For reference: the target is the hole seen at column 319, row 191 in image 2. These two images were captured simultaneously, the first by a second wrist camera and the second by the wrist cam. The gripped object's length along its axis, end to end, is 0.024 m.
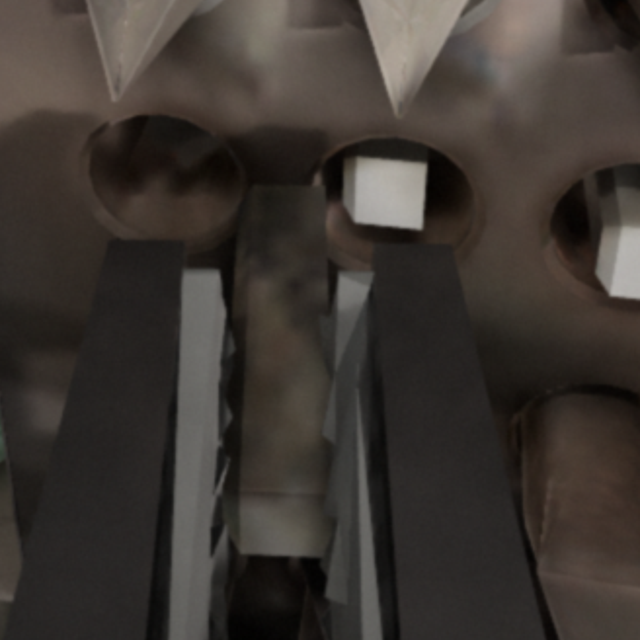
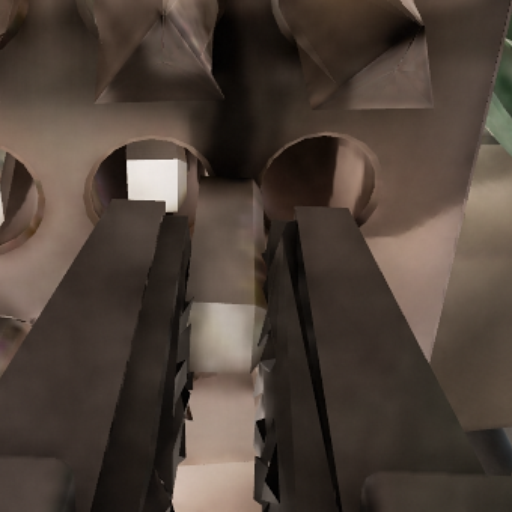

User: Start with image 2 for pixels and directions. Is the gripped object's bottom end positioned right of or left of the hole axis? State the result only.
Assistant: Left
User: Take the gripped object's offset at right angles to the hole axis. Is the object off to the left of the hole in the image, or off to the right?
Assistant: It's off to the left.
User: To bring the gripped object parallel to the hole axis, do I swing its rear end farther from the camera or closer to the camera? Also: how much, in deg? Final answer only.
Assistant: Farther, 9°
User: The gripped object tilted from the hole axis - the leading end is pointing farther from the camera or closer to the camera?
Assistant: Farther
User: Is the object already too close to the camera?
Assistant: Yes
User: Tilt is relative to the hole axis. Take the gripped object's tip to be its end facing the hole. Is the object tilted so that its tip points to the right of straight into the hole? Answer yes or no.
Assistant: yes
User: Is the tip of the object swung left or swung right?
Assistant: It's swung right.
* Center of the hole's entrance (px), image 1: (162, 185)
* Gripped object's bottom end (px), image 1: (281, 216)
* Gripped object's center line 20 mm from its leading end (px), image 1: (278, 466)
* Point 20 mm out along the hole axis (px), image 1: (78, 386)
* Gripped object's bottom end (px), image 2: (230, 205)
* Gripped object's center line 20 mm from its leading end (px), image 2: (225, 313)
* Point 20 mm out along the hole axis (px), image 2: (372, 312)
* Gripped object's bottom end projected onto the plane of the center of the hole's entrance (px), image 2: (227, 194)
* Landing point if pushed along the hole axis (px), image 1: (286, 198)
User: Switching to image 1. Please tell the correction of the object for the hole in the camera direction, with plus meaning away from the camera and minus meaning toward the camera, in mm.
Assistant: +2.7 mm
